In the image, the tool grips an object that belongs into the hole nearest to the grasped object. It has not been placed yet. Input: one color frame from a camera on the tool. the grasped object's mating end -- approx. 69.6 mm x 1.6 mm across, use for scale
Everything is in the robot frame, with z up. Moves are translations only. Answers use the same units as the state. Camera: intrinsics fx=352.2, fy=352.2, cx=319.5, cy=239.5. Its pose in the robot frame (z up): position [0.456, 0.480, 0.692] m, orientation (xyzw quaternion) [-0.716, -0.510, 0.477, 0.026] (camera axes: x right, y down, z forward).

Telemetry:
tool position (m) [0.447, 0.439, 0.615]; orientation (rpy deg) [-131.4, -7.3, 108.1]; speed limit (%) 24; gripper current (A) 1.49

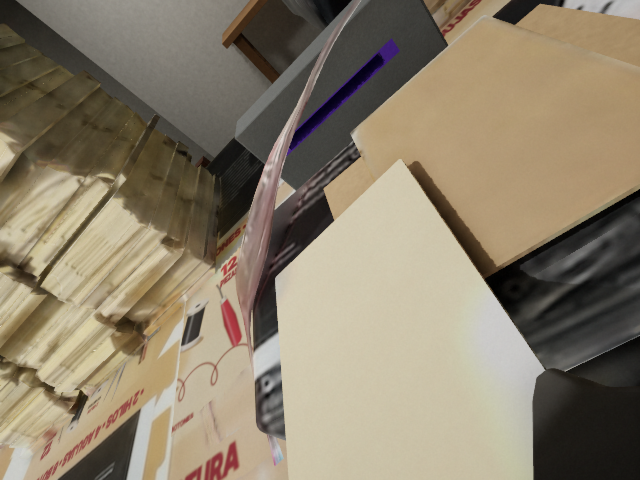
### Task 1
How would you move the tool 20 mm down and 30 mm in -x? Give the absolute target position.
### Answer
[0.417, 0.439, 0.595]
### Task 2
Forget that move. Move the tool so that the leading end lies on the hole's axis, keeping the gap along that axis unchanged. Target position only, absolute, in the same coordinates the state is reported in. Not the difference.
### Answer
[0.444, 0.457, 0.611]
